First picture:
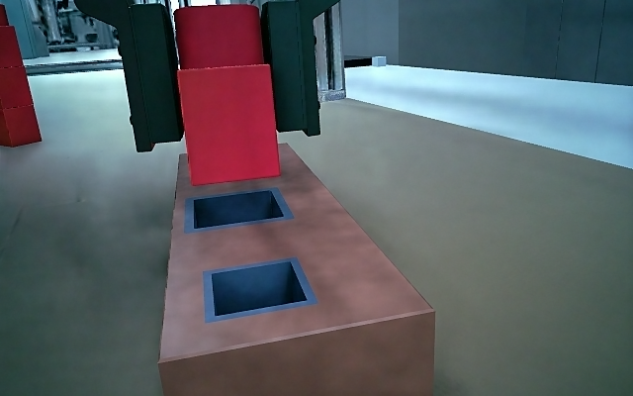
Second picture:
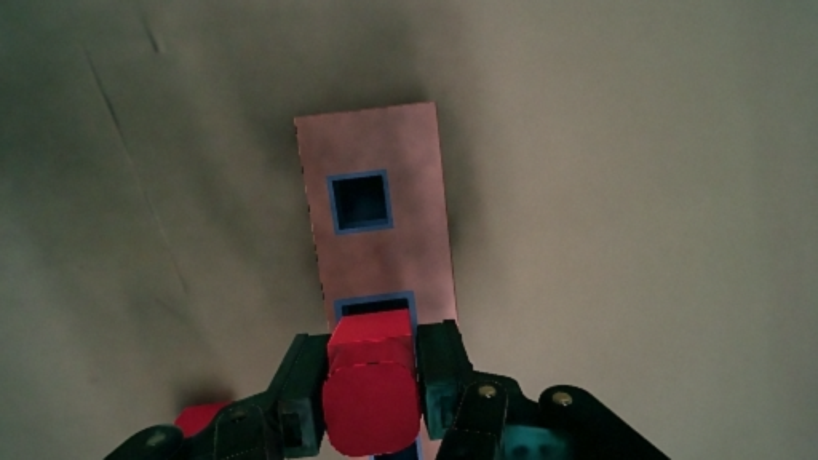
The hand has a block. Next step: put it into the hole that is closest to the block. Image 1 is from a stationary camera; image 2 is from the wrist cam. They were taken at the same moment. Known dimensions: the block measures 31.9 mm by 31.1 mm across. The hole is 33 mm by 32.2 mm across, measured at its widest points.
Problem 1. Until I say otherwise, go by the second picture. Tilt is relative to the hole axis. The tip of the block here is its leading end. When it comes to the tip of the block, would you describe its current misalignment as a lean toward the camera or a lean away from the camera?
Away
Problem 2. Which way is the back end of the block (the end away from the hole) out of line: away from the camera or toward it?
Toward it
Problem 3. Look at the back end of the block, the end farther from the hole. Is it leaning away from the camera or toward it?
Toward it
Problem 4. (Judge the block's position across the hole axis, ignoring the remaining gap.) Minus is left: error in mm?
1 mm
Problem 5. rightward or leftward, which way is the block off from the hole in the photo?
rightward
